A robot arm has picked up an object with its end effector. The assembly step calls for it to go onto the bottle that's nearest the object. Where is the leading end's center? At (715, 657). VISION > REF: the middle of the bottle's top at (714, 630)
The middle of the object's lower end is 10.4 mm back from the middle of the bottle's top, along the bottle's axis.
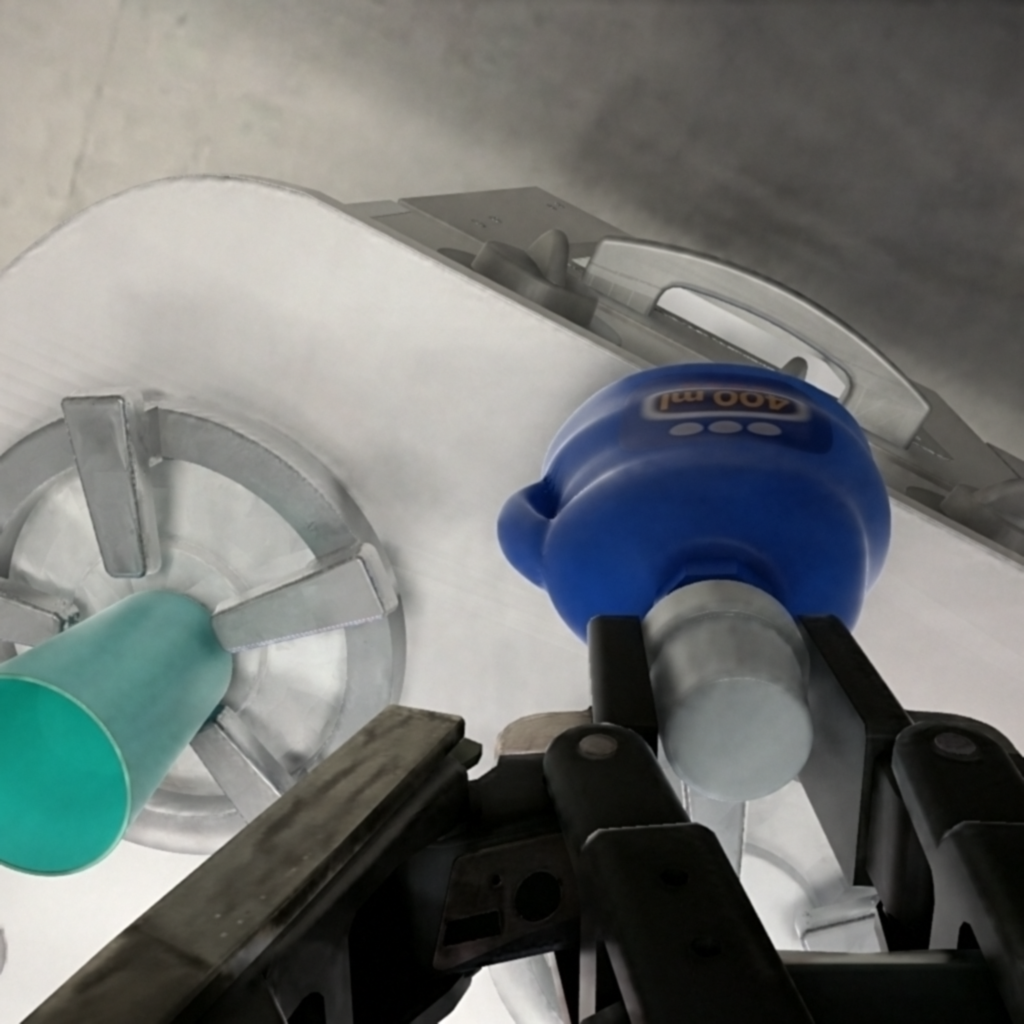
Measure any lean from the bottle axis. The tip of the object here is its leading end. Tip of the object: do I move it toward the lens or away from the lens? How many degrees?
Away from the lens, 3.1°

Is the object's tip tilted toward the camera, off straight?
Yes.

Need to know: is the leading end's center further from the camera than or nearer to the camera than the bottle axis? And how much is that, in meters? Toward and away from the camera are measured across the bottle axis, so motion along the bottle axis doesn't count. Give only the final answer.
nearer, 0.0001 m
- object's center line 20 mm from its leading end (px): (734, 726)
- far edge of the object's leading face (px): (714, 732)
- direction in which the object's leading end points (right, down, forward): [0.05, -0.33, 0.94]
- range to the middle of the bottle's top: 18.3 cm
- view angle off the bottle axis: 22.1°
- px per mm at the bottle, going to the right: 6.5
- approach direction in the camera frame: [0.17, -0.28, 0.94]
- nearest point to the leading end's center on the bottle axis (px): (713, 657)
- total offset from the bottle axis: 0.0002 m
